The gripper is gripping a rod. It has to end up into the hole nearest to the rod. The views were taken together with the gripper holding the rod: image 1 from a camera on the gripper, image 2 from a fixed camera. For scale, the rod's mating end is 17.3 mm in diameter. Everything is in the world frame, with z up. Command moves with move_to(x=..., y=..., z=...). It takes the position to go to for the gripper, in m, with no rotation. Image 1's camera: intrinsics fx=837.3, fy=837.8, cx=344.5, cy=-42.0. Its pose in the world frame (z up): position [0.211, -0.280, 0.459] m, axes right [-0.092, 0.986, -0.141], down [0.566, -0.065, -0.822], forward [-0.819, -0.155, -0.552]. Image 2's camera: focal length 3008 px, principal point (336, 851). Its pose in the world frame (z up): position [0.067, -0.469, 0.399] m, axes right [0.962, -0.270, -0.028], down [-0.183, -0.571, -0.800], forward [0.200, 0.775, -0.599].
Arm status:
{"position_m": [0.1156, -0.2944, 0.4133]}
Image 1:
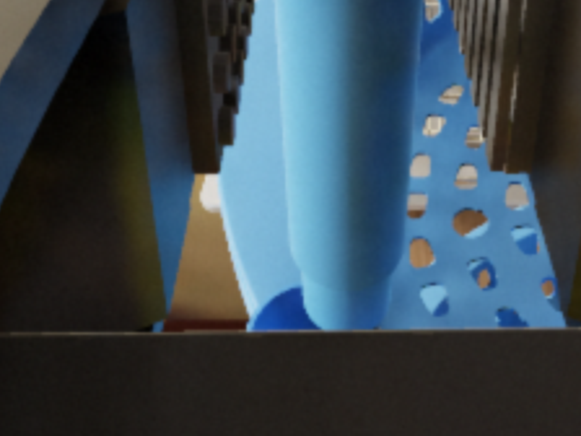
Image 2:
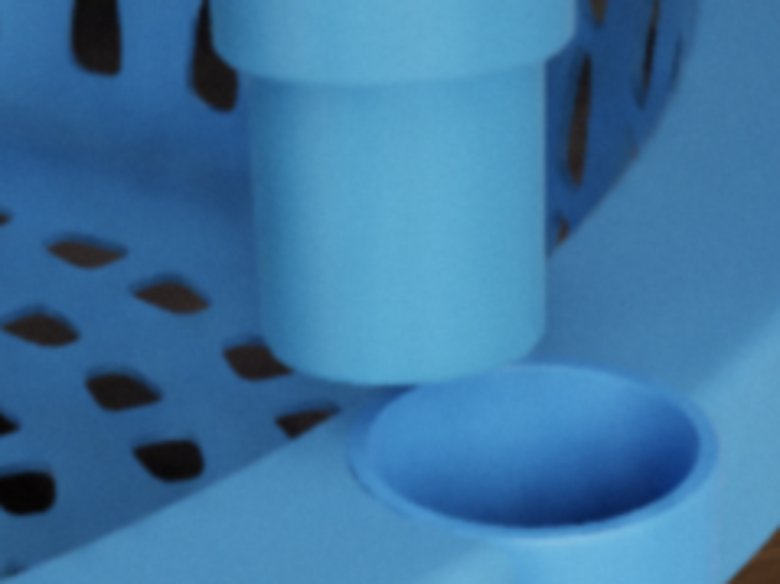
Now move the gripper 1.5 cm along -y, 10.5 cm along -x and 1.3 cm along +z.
move_to(x=0.0106, y=-0.3094, z=0.4263)

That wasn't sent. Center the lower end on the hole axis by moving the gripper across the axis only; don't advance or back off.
move_to(x=0.1209, y=-0.3034, z=0.4133)
